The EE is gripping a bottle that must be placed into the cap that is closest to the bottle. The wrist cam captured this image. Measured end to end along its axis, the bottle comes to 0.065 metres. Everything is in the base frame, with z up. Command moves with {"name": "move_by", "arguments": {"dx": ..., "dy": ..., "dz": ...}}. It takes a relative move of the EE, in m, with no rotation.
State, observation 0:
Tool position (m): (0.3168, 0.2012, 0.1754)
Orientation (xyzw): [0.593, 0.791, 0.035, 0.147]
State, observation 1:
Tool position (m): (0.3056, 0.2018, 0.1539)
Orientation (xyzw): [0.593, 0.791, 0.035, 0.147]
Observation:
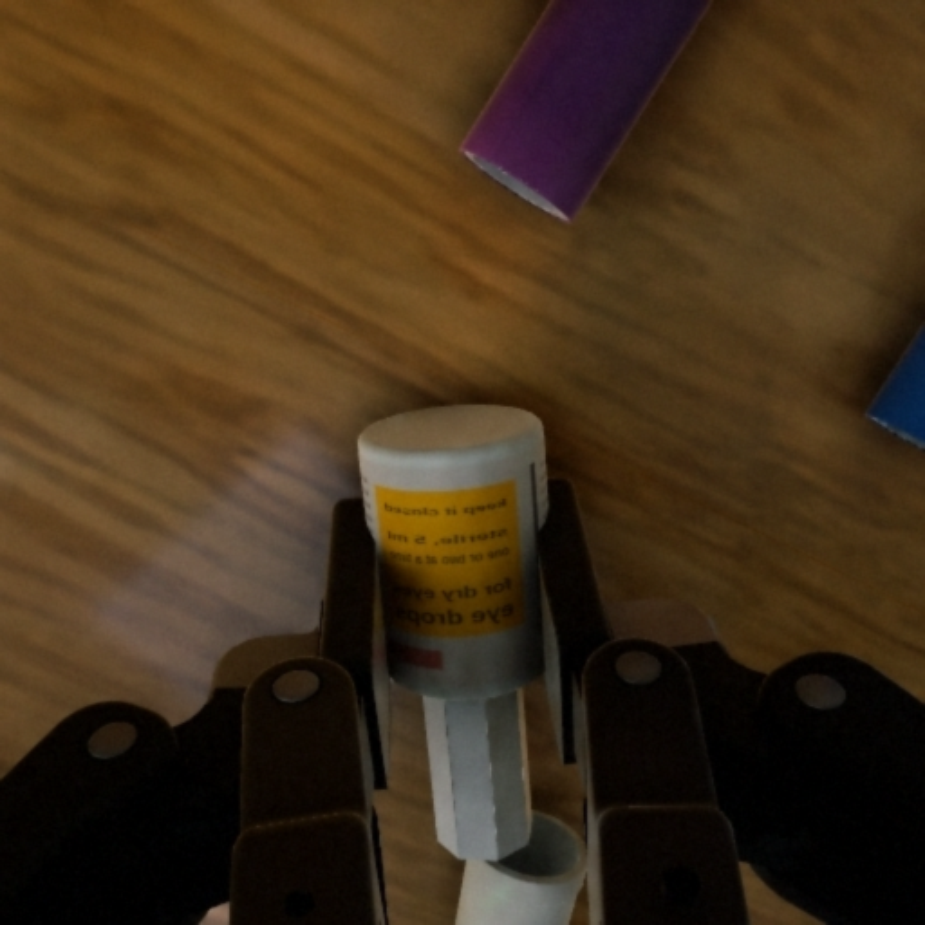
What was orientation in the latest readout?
[0.593, 0.791, 0.035, 0.147]
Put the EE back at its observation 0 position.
{"name": "move_by", "arguments": {"dx": 0.0112, "dy": -0.0006, "dz": 0.0215}}
